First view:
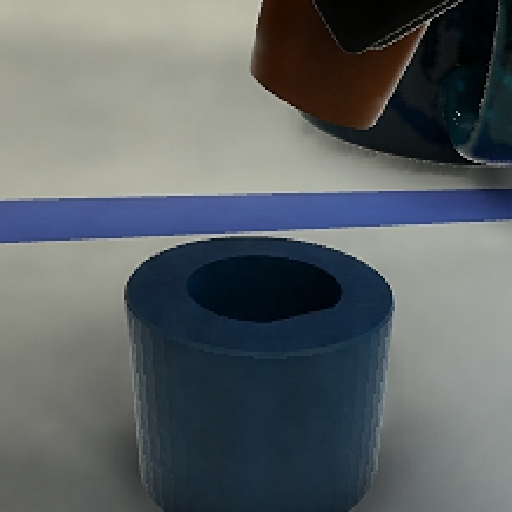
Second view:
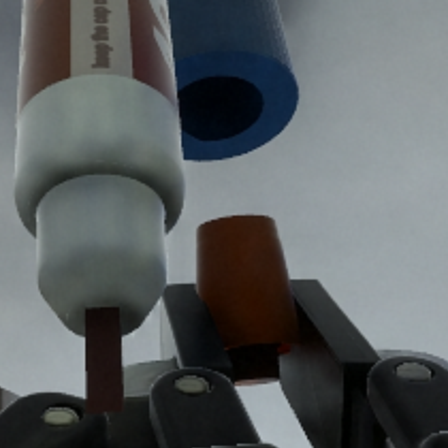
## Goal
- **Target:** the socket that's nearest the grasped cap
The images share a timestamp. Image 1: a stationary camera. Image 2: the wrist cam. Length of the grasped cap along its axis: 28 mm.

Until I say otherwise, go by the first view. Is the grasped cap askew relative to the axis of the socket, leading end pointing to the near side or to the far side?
far side
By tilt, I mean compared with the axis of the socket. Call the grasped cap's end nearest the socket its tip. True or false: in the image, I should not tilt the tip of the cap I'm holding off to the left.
True
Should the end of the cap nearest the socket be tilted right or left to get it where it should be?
right
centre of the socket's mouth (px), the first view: [266, 286]
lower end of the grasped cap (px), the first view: [314, 94]
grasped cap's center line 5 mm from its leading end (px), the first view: [329, 52]
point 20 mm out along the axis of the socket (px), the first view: [268, 127]
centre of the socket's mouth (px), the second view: [214, 109]
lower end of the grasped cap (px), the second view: [235, 226]
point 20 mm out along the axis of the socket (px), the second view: [228, 192]
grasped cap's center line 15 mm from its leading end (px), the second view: [245, 306]
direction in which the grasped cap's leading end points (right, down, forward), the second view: [-0.07, -0.94, 0.32]
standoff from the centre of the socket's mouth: 24.3 mm
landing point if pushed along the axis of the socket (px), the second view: [218, 125]
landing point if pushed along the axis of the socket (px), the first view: [305, 290]
